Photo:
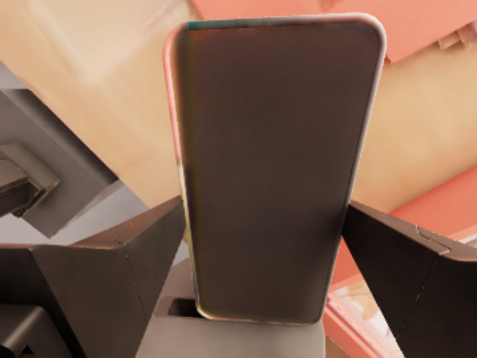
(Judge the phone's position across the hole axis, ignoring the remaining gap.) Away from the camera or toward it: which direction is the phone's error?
Toward the camera.

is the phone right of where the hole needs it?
yes

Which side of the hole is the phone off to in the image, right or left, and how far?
Right, 20.6 mm
